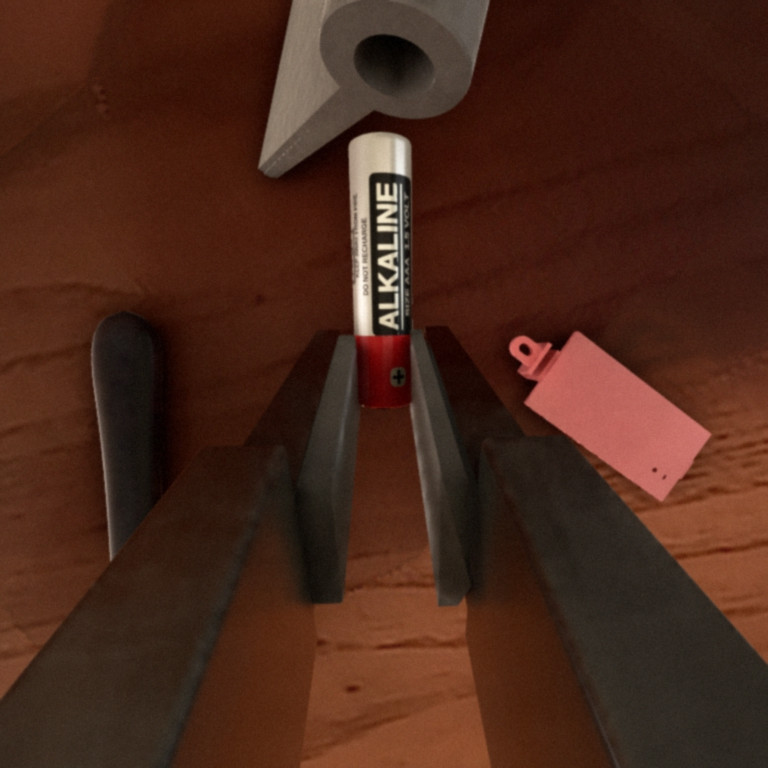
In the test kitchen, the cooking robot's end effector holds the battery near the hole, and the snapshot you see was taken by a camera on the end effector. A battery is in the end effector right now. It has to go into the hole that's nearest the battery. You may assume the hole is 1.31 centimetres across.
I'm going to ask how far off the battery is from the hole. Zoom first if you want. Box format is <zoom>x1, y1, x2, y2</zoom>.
<zoom>110, 0, 540, 430</zoom>
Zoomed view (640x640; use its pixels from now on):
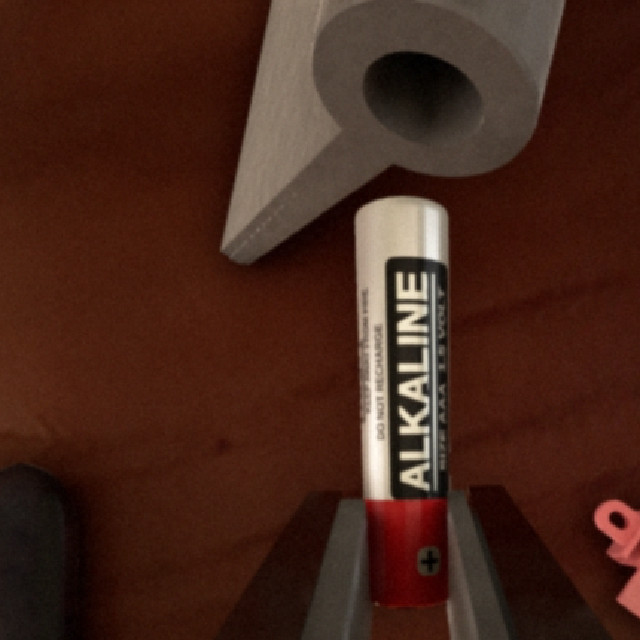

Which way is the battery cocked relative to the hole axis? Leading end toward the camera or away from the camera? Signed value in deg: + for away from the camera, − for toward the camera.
-5

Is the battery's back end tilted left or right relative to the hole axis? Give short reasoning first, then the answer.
Leading end at (401, 214)
30 mm back along its center line: (406, 489)
If it were straight, that would be at (342, 481)
The difference has a component of 65.2 px right
At about 8.66 px/mm, that's 65.2 / 8.66 = 7.5 mm
Its back end leans asin(7.5 / 30) = 14° that way, so its leading end points left
Answer: right

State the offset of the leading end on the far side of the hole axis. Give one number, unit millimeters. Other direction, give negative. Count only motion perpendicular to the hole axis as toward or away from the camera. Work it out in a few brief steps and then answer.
Leading end at (401, 214), hole at (423, 103)
Gap along the axis ≈ 10.2 mm
Pushed straight in, it lands at (422, 120)
Its miss has a component of 16.7 px away from the camera
Scale that way ≈ 6.46 px/mm
Offset = 16.7 / 6.46 = 2.6 mm
Answer: 2.6

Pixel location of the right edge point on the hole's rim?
(482, 123)

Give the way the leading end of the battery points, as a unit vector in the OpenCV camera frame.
[-0.02, -0.99, -0.16]

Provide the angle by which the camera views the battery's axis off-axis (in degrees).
69°

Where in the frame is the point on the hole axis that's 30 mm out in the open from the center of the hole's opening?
(361, 386)
